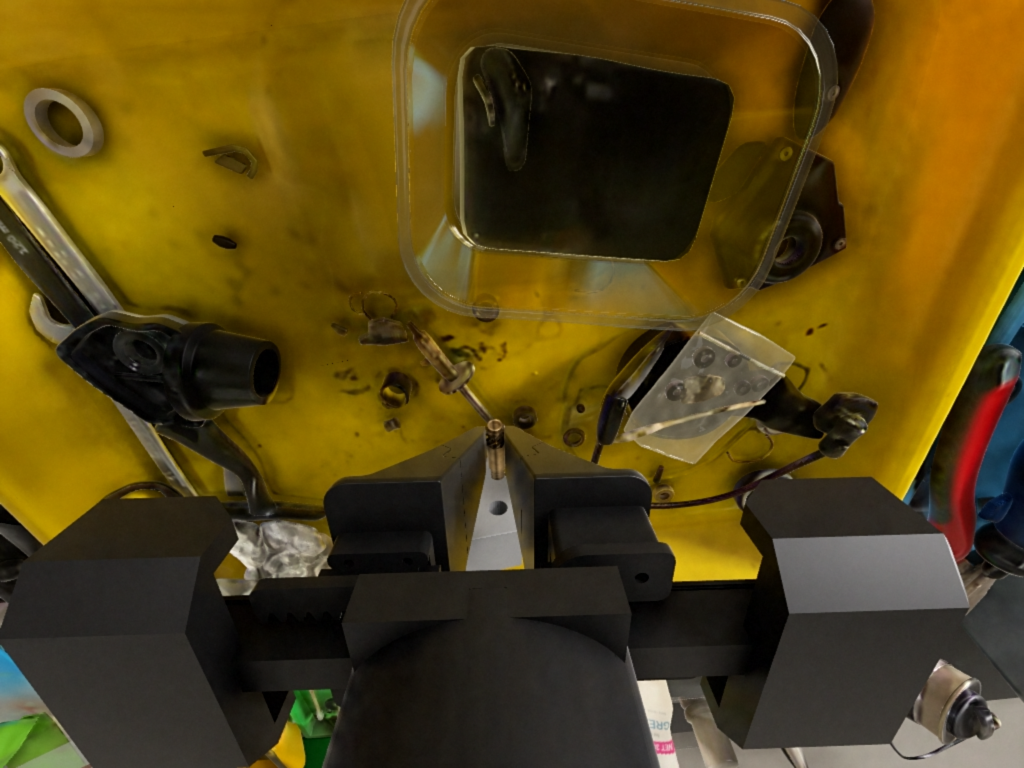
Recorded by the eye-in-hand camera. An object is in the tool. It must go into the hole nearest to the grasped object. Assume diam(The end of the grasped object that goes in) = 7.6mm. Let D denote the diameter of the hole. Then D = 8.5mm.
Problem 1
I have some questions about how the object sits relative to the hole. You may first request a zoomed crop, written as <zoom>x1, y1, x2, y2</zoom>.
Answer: <zoom>390, 410, 540, 560</zoom>
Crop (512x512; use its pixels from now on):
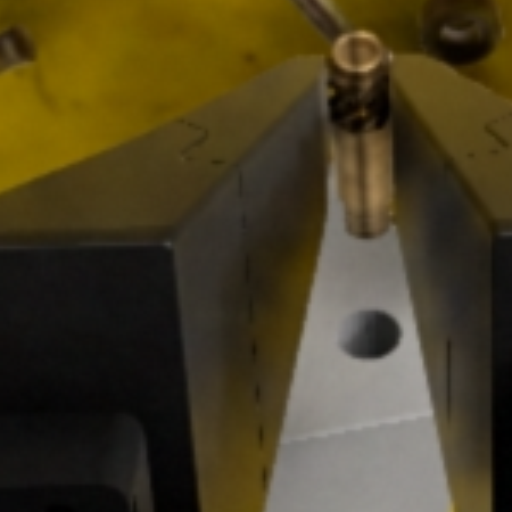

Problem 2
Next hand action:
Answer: Swing the object's back end 12 degrees away from the camera, pivoting on its leading end. Shift the object 8.0 mm toward the camera. Then push it straight in.
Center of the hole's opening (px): (368, 334)
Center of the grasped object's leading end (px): (367, 217)
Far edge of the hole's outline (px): (368, 309)
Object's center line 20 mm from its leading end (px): (361, 121)
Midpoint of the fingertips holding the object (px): (367, 82)
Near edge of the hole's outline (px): (369, 360)
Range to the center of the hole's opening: 20.3 cm
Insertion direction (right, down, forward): [0.00, 0.85, 0.53]
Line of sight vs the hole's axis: 42 degrees
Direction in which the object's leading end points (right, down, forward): [0.01, 0.72, 0.69]

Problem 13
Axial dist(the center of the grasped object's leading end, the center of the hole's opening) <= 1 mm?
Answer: No
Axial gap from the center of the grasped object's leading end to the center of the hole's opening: 12.9 mm
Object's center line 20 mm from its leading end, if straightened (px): (364, 97)
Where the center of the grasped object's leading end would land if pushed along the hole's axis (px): (368, 288)
